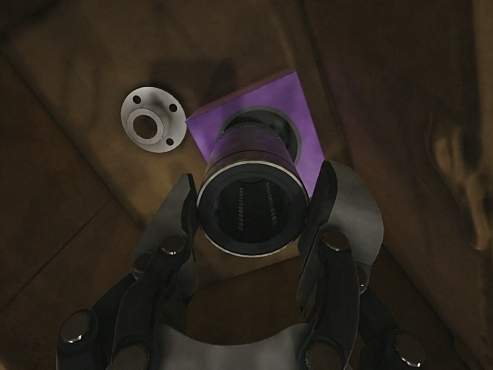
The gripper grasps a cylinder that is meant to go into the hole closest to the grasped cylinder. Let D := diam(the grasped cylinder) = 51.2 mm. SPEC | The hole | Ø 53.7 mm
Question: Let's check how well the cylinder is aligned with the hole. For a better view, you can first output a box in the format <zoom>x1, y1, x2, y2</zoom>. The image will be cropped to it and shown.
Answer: <zoom>150, 70, 330, 250</zoom>
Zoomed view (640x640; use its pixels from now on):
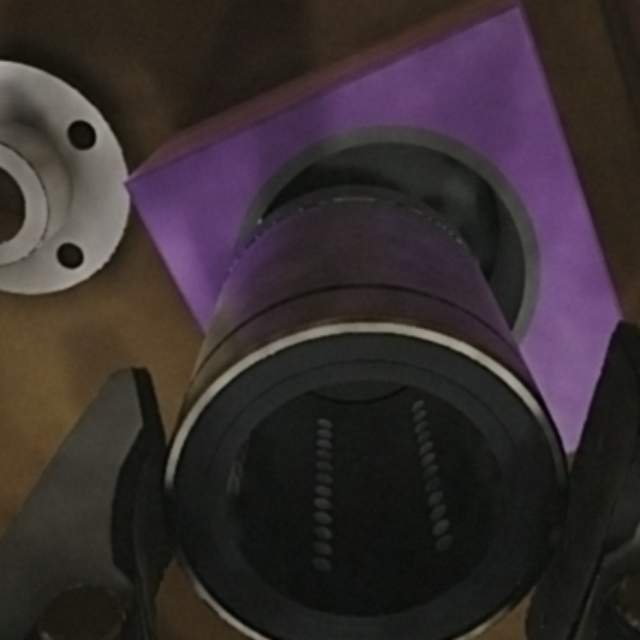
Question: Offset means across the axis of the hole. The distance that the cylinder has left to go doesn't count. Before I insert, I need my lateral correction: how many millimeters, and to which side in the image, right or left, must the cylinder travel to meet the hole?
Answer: 7 mm, right
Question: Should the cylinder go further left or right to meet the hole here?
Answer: right
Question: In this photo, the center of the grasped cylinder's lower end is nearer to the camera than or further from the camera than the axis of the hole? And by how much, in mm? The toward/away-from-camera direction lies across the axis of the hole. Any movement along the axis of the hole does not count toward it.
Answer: 5 mm further
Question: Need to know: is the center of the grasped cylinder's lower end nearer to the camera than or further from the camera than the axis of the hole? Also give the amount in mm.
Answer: 5 mm further
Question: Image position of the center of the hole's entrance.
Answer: x=385, y=284
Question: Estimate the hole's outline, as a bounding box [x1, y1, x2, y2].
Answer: [247, 143, 525, 408]
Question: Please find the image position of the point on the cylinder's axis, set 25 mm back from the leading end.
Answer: x=356, y=367
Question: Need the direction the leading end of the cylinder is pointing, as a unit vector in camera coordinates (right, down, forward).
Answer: [-0.01, -0.44, 0.90]
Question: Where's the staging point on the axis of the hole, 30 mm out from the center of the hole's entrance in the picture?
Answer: x=392, y=341
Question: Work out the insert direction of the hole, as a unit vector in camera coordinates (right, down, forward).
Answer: [0.00, -0.44, 0.90]
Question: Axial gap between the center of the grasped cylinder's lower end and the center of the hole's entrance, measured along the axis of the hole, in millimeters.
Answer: 2 mm
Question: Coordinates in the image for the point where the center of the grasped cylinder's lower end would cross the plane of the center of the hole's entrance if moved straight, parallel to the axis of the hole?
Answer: x=353, y=312
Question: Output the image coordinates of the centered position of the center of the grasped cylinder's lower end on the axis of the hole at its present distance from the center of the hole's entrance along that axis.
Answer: x=386, y=288
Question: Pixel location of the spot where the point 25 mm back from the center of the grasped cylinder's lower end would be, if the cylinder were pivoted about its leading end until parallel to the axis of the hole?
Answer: x=354, y=367
